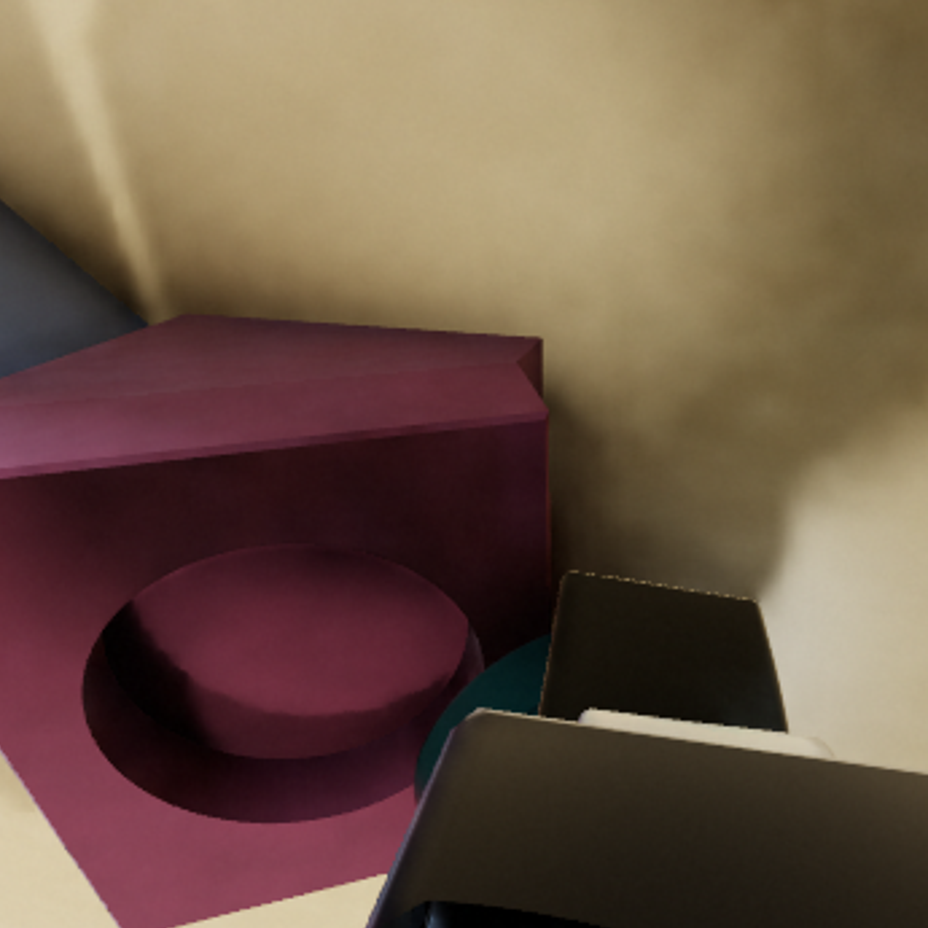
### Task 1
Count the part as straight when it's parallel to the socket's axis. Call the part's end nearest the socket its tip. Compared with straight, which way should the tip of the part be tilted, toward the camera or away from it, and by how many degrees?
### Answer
Away from the camera, 2°
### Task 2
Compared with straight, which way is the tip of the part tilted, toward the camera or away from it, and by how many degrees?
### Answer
Toward the camera, 2°
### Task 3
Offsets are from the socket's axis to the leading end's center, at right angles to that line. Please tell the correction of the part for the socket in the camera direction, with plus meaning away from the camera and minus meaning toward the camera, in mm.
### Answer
-11.2 mm
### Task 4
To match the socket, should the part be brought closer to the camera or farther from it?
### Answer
Closer
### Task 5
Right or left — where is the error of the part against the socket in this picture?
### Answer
Right
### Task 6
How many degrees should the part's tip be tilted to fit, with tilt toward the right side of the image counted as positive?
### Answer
8°
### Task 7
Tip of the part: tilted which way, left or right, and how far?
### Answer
8° to the left
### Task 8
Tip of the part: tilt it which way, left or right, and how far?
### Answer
8° to the right
